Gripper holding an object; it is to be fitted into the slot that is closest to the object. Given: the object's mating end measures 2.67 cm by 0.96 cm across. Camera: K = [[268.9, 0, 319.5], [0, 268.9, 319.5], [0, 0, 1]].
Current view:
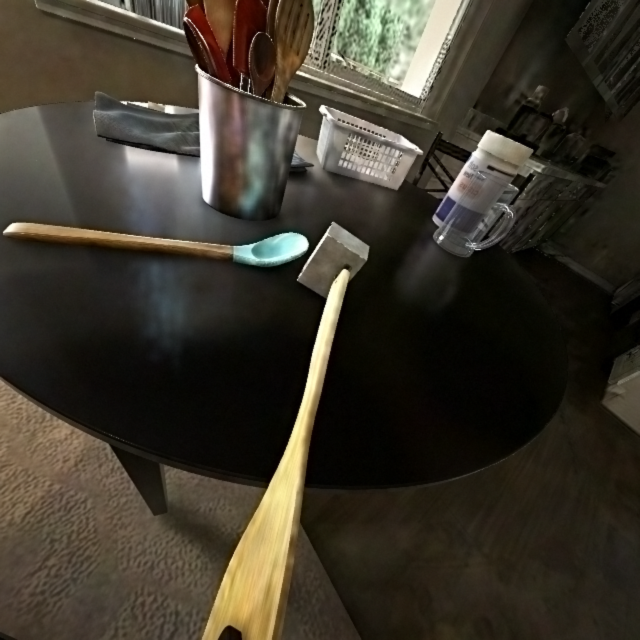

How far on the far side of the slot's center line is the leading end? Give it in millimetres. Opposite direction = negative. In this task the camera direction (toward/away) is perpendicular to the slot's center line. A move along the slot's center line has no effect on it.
-5.3

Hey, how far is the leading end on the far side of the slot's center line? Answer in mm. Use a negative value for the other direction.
-5.3

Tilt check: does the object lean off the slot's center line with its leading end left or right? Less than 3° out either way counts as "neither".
neither

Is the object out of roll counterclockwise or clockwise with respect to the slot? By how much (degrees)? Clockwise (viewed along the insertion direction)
Counterclockwise, 0.6°
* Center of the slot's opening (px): (342, 273)
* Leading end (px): (341, 277)
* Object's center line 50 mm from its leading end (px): (334, 305)
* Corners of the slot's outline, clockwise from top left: (345, 262), (353, 267), (340, 283), (332, 278)
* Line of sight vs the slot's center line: 32.0°
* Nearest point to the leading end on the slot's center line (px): (340, 281)
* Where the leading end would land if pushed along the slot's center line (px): (343, 269)
